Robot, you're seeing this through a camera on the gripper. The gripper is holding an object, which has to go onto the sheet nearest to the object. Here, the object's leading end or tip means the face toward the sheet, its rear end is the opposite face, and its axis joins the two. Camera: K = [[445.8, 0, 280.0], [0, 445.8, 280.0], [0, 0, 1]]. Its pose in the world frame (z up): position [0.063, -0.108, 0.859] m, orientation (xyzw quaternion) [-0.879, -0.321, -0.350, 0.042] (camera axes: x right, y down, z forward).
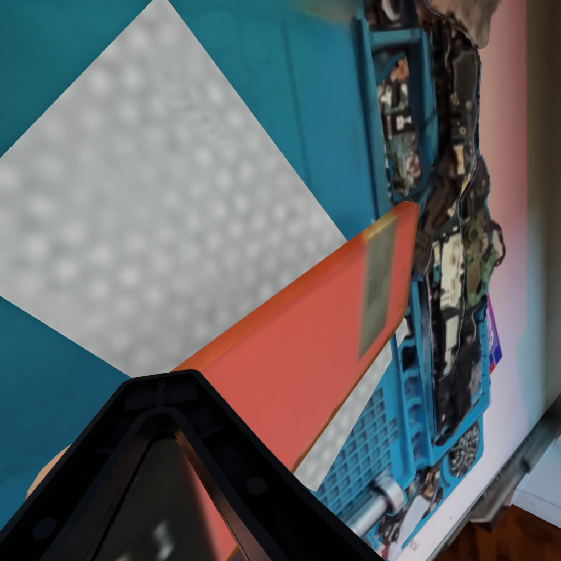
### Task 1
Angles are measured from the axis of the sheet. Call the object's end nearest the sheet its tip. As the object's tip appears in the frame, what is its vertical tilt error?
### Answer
Tip tilted up
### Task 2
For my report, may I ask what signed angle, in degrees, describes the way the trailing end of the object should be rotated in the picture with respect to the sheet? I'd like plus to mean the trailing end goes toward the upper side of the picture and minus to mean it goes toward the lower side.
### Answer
+2°
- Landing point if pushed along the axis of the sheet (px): (248, 332)
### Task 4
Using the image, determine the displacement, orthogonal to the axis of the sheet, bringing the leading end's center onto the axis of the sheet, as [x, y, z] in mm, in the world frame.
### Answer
[-3.1, 12.0, 0.0]
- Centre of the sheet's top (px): (261, 300)
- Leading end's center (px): (306, 355)
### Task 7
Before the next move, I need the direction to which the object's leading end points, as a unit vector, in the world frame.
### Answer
[-0.32, -0.08, -0.94]
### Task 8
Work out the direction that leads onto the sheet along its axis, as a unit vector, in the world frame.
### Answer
[0.00, 0.00, -1.00]
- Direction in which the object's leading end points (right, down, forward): [-0.82, -0.28, 0.49]
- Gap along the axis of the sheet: 3.10 cm
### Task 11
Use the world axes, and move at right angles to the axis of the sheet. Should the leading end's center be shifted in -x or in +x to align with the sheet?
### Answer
-x
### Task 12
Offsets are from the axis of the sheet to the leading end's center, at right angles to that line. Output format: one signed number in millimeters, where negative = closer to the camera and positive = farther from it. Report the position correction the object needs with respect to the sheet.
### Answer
0.8
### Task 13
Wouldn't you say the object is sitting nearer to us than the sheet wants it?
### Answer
Yes
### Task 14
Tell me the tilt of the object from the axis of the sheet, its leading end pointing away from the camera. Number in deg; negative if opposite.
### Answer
-19
